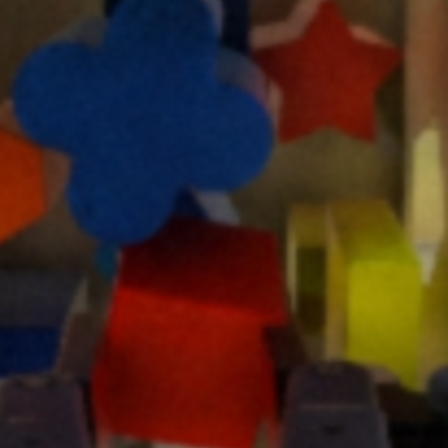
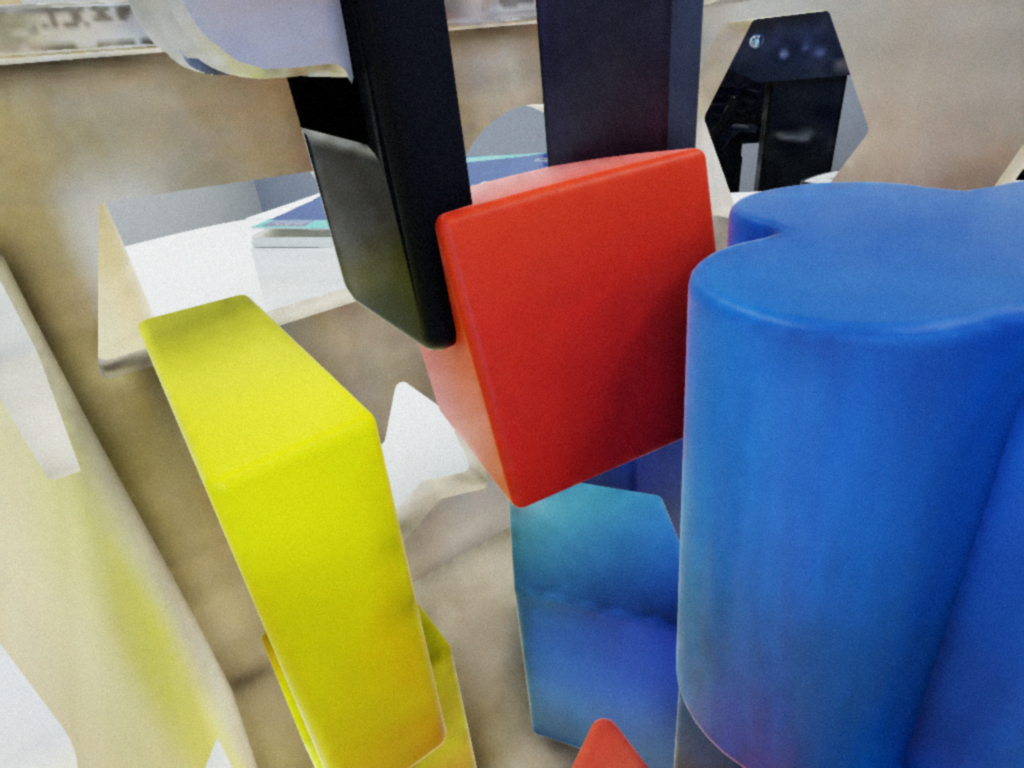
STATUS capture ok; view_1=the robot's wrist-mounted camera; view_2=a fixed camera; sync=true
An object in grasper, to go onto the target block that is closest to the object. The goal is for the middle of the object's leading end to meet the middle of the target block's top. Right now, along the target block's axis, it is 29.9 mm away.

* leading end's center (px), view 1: (188, 286)
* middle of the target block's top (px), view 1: (166, 263)
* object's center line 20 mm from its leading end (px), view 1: (190, 335)
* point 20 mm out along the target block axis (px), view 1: (159, 292)
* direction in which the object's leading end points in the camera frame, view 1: [-0.04, -0.35, 0.94]
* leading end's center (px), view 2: (570, 415)
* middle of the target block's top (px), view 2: (590, 536)
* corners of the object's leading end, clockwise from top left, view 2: (438, 412), (605, 349), (736, 418), (517, 516)
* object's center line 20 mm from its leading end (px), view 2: (544, 273)
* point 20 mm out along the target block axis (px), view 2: (586, 440)
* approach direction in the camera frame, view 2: [0.09, 0.87, 0.49]
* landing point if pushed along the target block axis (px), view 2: (578, 572)
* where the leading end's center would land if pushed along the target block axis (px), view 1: (195, 243)

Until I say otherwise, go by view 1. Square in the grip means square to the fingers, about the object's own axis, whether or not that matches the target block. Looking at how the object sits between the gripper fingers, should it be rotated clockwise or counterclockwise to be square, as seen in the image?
Counterclockwise

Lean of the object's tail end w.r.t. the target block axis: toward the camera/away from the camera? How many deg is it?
away, 6°

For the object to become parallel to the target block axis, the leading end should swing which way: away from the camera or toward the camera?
away

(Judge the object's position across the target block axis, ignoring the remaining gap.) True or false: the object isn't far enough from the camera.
True

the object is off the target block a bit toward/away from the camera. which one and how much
toward, 6.0 mm

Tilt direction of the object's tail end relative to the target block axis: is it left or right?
right

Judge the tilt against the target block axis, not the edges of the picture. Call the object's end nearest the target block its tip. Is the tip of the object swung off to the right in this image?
No.

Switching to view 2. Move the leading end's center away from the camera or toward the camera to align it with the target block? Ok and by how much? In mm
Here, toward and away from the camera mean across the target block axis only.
away, 7.9 mm
